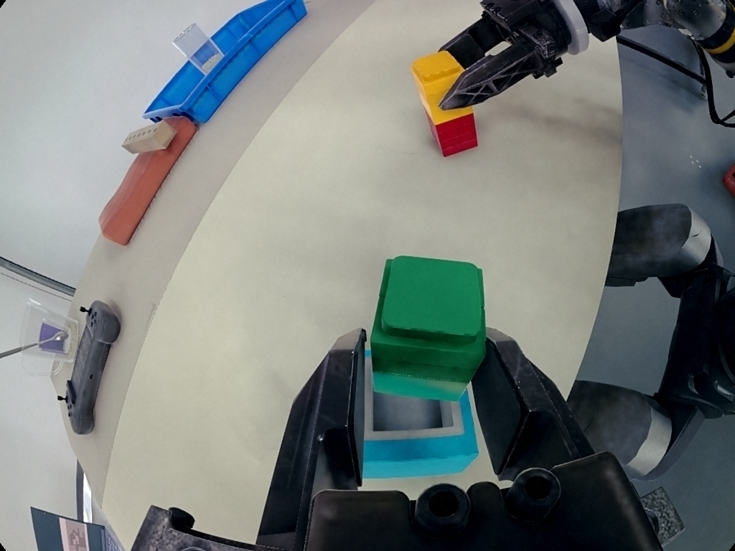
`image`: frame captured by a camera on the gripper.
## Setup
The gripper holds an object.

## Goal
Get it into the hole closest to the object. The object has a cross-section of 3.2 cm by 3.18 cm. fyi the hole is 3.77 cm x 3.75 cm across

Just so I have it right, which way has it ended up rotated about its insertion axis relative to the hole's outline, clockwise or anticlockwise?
Clockwise
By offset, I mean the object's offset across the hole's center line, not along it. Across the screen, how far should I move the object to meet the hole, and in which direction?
2.2 mm to the left
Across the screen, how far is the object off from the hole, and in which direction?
2.2 mm to the right
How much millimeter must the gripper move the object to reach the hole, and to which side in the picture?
2.2 mm to the left
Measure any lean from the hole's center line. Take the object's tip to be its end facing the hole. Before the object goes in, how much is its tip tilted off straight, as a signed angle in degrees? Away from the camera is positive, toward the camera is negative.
+7°
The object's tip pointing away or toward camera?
away
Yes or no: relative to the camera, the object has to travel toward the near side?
No
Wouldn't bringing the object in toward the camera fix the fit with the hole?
No
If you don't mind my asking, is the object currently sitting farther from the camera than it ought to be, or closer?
closer
